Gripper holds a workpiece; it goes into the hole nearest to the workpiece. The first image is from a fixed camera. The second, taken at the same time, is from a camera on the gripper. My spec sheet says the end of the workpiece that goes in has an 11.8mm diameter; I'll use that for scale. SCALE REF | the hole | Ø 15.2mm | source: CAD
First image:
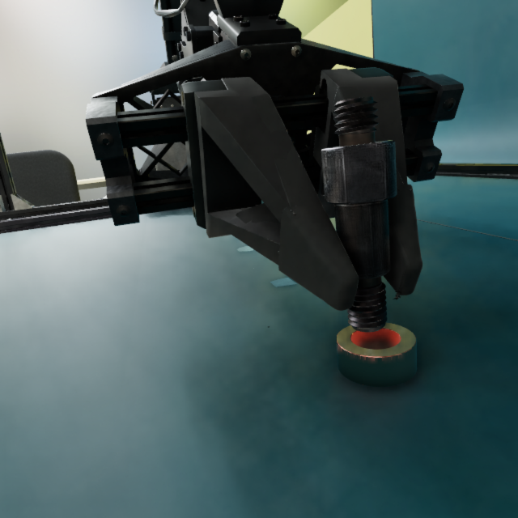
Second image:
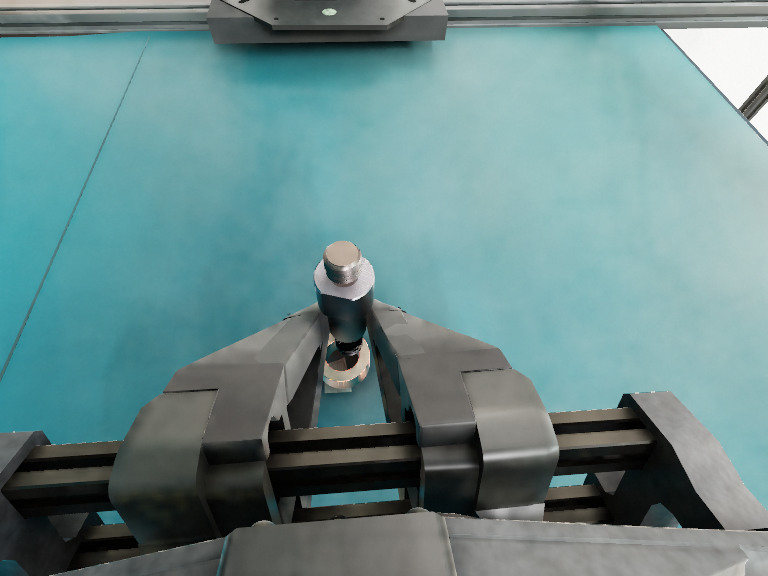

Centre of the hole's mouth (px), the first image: (375, 337)
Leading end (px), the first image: (366, 325)
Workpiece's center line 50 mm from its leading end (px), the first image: (357, 162)
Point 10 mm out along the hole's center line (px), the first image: (374, 309)
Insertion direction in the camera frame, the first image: [0.11, 0.96, 0.26]
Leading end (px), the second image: (349, 345)
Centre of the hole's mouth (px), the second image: (342, 354)
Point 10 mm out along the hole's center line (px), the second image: (340, 345)
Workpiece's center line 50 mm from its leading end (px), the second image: (344, 284)
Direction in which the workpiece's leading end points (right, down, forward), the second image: [-0.04, 0.53, 0.84]
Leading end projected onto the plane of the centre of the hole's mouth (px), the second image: (350, 350)
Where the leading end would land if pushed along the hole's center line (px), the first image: (367, 342)
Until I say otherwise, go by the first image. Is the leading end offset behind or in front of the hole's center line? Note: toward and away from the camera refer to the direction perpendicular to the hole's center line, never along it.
In front
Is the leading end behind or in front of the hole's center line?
In front
